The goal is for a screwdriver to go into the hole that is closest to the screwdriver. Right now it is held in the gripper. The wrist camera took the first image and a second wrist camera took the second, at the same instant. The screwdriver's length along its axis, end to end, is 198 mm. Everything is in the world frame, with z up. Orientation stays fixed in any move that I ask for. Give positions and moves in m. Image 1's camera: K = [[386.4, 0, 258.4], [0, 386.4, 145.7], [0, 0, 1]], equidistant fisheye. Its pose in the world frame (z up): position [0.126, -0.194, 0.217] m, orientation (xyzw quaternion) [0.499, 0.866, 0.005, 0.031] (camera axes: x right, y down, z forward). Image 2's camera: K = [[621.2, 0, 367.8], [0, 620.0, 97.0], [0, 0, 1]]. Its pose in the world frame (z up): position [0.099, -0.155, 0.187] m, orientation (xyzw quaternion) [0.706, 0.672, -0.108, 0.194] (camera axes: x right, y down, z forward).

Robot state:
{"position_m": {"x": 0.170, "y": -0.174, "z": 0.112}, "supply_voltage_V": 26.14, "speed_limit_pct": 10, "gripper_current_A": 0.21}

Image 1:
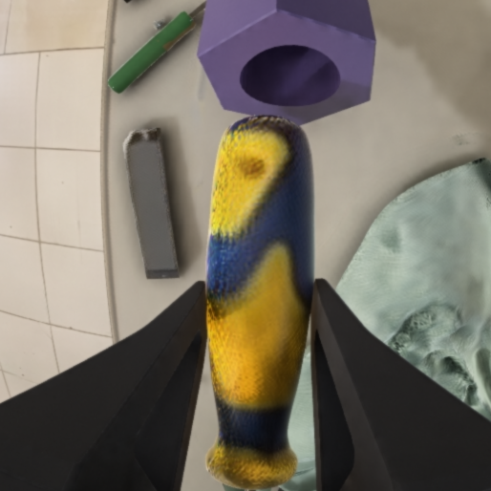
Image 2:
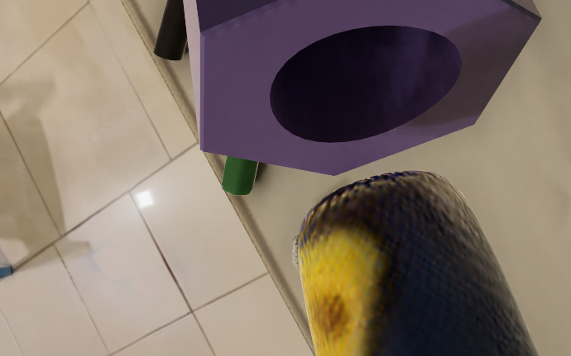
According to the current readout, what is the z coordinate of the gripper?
0.112
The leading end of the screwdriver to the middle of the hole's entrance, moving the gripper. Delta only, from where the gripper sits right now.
{"x": -0.017, "y": -0.001, "z": -0.004}
